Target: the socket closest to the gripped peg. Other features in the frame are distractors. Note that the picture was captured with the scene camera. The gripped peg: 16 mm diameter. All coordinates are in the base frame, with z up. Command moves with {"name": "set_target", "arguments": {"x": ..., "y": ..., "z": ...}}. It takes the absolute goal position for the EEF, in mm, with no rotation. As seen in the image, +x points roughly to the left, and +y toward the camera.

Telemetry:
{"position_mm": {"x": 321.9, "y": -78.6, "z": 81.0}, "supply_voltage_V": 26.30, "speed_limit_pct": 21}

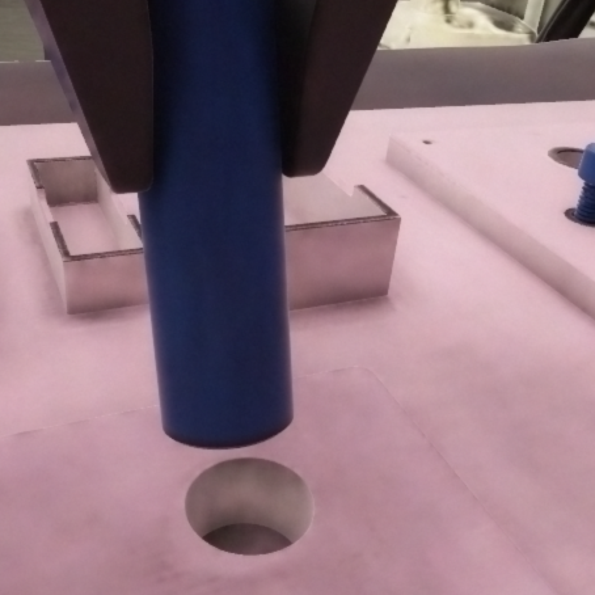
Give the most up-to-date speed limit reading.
21%
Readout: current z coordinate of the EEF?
81.0 mm
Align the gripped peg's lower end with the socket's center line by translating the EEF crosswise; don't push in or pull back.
{"name": "set_target", "arguments": {"x": 318.6, "y": -80.2, "z": 81.0}}
